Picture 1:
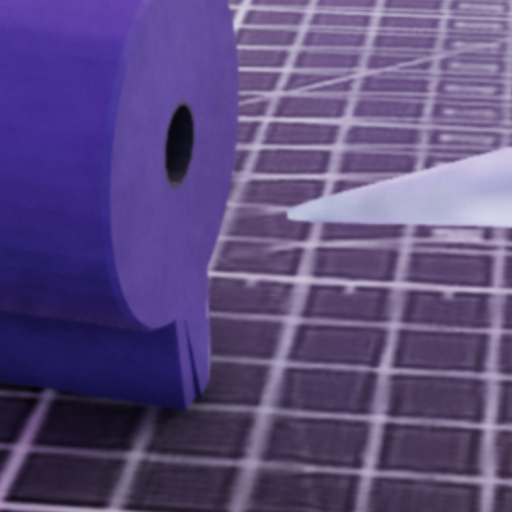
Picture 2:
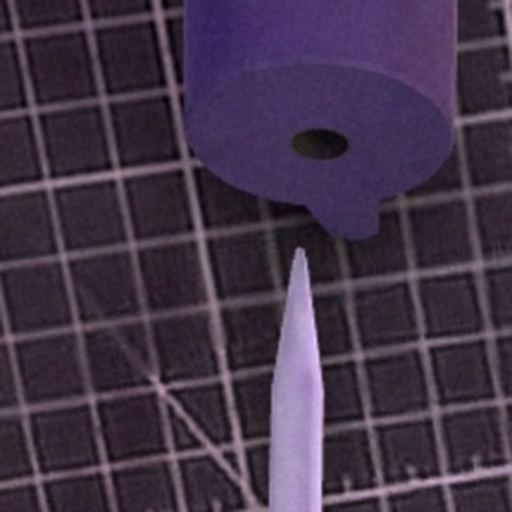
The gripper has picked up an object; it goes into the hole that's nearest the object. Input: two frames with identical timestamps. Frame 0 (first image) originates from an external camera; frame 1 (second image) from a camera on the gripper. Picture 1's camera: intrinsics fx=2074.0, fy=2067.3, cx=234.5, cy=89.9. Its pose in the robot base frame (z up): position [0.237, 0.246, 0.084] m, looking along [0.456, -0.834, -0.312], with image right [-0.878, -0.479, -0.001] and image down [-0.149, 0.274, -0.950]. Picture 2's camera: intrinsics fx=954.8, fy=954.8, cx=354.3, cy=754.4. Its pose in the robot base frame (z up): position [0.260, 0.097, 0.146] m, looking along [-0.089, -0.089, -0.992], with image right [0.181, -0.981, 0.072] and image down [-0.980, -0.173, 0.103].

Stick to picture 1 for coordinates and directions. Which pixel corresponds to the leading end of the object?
[288, 214]

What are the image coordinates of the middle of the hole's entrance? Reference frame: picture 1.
[179, 144]

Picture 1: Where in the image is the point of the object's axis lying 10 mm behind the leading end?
[403, 200]

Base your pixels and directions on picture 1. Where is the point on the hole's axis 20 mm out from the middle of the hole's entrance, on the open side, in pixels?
[409, 171]

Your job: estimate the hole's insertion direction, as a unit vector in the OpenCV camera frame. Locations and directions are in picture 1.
[-0.95, -0.10, 0.31]

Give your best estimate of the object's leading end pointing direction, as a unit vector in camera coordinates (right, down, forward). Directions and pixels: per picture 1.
[-0.91, 0.13, 0.39]

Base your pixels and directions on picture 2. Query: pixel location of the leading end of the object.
[300, 250]

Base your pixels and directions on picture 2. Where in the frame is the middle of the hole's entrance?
[320, 144]

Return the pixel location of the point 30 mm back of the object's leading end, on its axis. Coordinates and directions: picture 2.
[296, 478]

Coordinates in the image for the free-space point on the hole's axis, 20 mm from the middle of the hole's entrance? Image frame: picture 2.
[319, 319]

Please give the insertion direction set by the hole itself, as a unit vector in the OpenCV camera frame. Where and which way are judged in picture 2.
[0.01, -0.99, -0.10]

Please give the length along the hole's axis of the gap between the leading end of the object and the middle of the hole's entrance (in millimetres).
10.4 mm

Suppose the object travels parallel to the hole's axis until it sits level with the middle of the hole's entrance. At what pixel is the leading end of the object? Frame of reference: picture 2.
[300, 161]

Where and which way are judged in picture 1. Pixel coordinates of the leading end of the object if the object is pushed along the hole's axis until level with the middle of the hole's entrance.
[170, 199]

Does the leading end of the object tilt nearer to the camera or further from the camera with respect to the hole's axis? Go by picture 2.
Further

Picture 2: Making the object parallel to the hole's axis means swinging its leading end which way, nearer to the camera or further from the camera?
Nearer

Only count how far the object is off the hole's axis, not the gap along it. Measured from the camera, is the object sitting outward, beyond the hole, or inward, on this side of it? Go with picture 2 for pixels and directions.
Outward

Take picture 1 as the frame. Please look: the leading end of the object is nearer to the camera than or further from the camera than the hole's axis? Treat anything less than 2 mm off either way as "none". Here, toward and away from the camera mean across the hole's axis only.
none

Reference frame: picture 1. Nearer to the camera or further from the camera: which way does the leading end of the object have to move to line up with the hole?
Further
